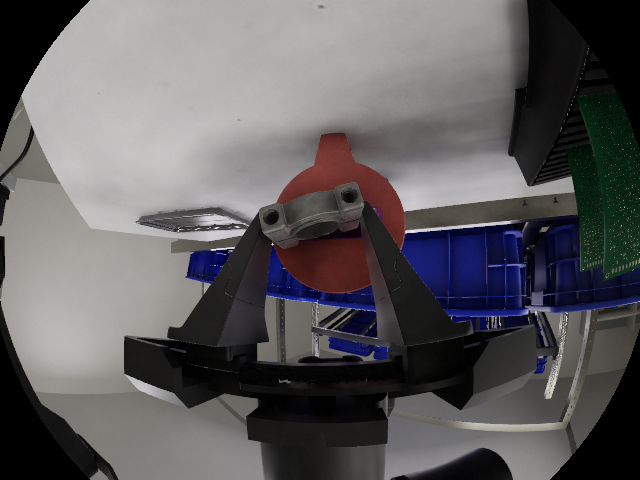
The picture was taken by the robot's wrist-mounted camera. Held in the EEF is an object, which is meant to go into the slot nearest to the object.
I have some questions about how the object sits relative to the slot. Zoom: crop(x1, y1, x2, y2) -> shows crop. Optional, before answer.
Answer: crop(210, 120, 400, 310)
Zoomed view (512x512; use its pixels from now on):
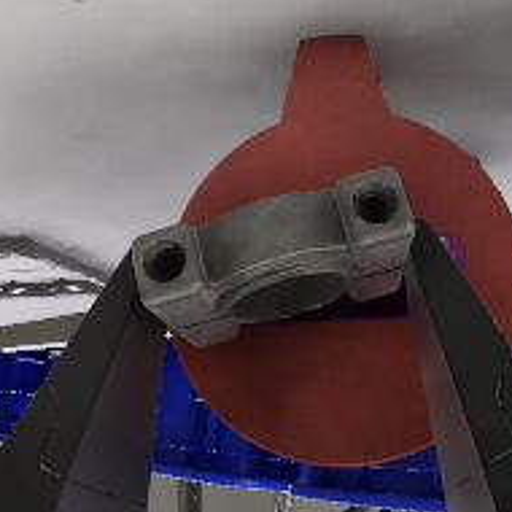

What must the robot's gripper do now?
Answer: Tilt the object's back end 6° left and 6° toward the bottom of the picture, pivoting on its leading end. Turn it 15° clockwise, as seen from its back end. Shift the object 11 mm right and 4 mm toward the top of the picture. Then guide it straight in.

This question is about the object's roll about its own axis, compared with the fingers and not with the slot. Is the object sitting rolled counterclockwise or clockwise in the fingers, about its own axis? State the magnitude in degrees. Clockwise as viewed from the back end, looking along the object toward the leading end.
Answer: counterclockwise, 13°
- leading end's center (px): x=289, y=294
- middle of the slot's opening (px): x=340, y=278
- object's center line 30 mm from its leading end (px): x=274, y=249
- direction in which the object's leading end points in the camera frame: [0.08, 0.22, 0.97]

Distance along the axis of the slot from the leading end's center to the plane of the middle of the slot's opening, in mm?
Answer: Unclear from nearly end-on: roughly 0 to 11 mm. A look from the side would settle it.
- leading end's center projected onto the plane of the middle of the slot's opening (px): x=291, y=295
